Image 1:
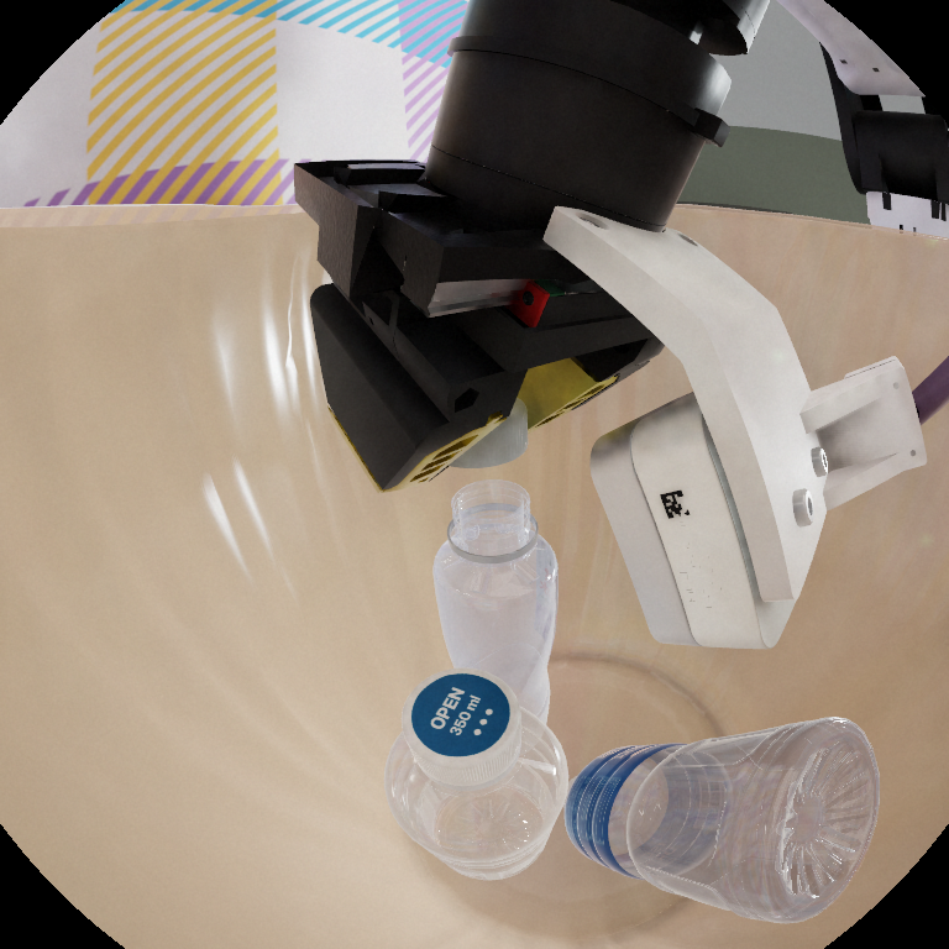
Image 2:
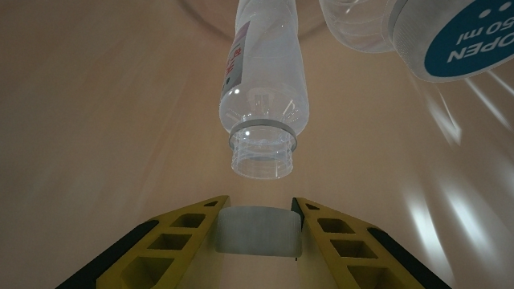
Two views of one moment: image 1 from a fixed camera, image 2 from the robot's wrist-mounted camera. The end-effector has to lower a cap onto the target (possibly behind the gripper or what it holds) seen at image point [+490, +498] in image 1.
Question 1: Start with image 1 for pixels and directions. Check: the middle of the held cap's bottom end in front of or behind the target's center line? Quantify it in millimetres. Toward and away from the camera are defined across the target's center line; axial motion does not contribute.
behind, 4.5 mm
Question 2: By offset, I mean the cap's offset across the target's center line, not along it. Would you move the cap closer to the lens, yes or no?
Yes
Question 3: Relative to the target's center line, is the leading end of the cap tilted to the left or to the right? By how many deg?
left, 1°
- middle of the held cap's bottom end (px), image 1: (478, 445)
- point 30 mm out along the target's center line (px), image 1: (484, 420)
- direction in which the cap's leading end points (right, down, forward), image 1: [0.07, 0.88, 0.48]
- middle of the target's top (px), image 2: (261, 169)
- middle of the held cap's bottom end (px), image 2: (259, 215)
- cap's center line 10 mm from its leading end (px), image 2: (258, 241)
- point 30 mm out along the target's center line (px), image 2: (259, 243)
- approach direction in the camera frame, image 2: [0.04, -0.85, 0.53]
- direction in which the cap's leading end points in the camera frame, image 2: [0.05, -0.85, 0.53]
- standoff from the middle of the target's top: 19.2 mm
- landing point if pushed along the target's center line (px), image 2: (260, 174)
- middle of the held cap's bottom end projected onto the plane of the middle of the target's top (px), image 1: (481, 492)
